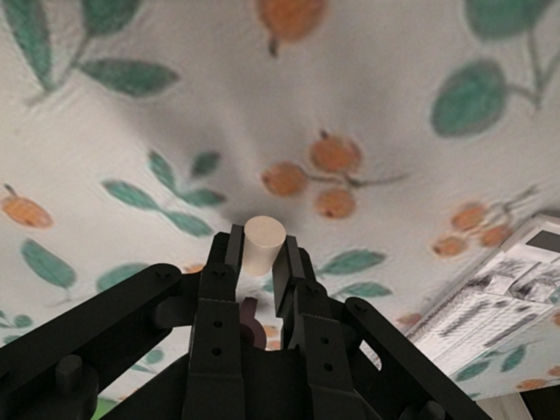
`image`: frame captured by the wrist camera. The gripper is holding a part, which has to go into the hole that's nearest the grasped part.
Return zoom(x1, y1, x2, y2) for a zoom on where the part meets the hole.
zoom(110, 220, 310, 420)
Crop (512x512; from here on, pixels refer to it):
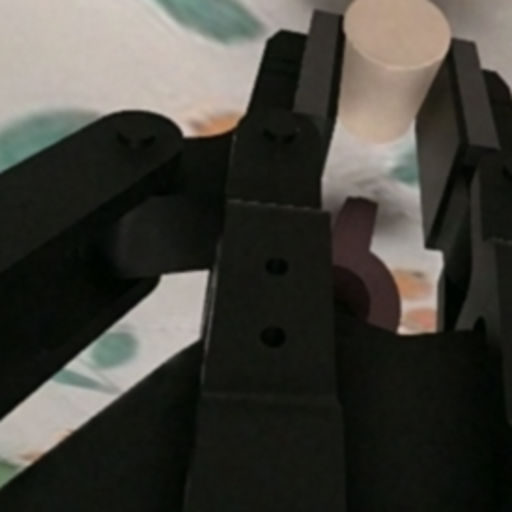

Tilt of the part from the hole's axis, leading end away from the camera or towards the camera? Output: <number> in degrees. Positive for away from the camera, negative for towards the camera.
3

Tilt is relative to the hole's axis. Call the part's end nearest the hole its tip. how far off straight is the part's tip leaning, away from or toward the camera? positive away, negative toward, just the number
+3°

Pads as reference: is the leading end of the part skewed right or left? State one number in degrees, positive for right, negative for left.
3

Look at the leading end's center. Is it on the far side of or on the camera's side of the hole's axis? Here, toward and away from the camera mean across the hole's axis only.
far side

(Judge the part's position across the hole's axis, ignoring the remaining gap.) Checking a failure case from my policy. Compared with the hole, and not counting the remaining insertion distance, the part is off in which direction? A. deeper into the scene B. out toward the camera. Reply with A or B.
A
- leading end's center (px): [374, 112]
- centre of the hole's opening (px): [329, 302]
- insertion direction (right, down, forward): [-0.21, 0.74, 0.64]
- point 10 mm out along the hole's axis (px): [335, 281]
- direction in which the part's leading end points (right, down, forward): [-0.21, 0.71, 0.67]
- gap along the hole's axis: 54.6 mm
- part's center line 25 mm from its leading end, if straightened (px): [396, 28]
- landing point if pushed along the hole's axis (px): [339, 251]
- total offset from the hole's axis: 13.6 mm
